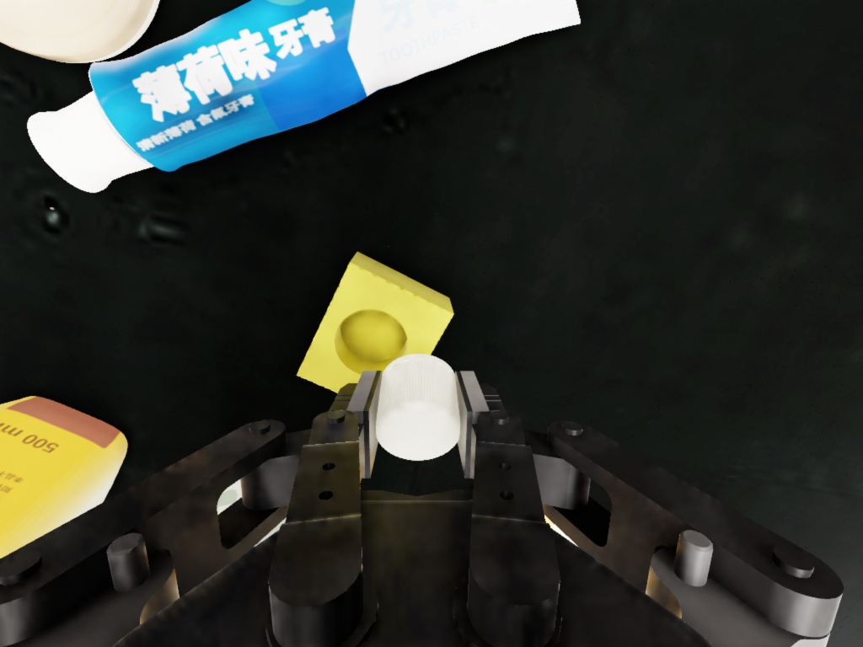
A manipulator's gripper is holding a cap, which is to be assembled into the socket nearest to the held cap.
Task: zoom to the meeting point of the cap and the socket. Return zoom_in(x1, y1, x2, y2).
zoom_in(300, 260, 540, 500)
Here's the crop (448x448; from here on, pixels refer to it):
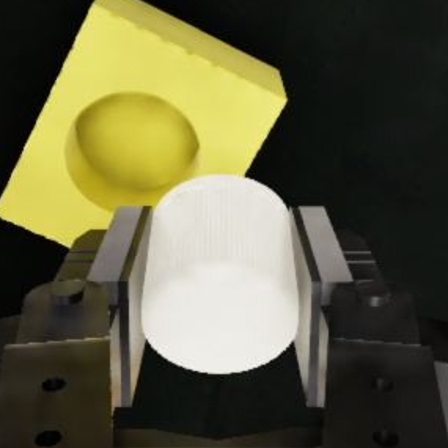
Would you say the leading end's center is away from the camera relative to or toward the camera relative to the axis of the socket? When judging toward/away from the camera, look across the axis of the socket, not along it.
Away
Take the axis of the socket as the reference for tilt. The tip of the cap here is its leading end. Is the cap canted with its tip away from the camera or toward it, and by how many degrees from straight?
Tip toward the camera, 13.2°
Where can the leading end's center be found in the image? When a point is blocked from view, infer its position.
(221, 229)
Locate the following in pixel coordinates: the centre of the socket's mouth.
(132, 155)
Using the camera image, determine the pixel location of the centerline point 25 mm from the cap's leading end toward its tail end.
(220, 323)
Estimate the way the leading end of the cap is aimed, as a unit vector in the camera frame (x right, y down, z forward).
[-0.02, -0.55, 0.84]
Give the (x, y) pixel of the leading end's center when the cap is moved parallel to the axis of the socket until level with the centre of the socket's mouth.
(220, 183)
